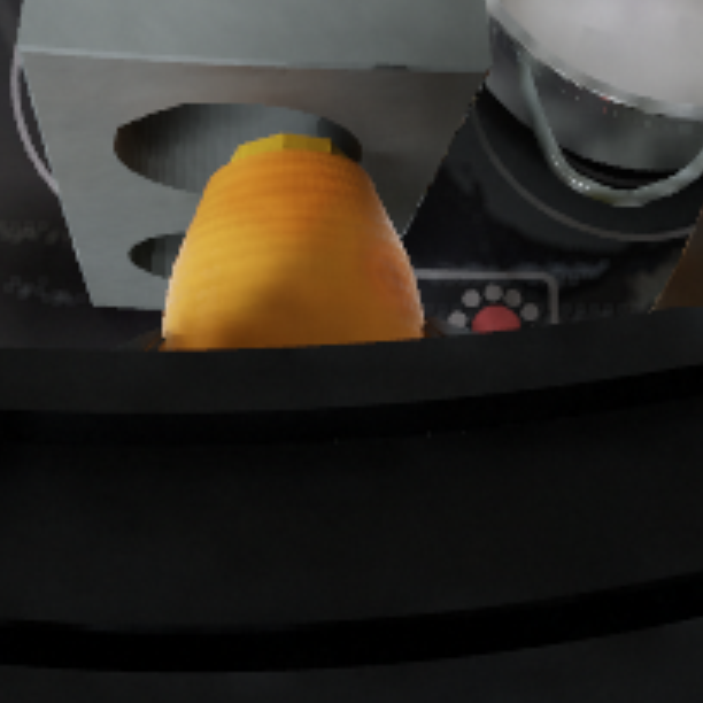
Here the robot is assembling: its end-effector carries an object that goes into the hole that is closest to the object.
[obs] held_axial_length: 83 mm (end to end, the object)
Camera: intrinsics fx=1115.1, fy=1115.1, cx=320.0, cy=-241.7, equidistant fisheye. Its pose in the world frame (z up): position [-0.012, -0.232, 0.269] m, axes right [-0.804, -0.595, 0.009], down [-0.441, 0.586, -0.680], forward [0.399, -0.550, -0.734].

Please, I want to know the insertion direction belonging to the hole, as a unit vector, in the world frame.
[0.61, -0.79, 0.00]

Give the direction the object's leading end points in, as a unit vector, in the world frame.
[0.62, -0.77, -0.14]

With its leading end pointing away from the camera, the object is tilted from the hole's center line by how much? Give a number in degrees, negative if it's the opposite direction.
8.2

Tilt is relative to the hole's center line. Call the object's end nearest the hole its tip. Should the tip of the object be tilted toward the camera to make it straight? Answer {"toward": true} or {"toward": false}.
{"toward": true}

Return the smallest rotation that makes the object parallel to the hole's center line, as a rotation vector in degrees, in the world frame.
[-6, -5, -1]

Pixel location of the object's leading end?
(288, 163)

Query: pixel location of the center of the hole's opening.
(236, 154)

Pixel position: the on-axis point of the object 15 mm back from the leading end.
(290, 250)

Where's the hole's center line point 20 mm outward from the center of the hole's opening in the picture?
(233, 277)

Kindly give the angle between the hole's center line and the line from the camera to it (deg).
67.6

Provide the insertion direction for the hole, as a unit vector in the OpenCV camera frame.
[-0.02, -0.73, 0.68]

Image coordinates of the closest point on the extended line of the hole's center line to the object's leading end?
(236, 164)

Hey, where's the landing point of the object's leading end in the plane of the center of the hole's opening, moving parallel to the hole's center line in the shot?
(288, 153)
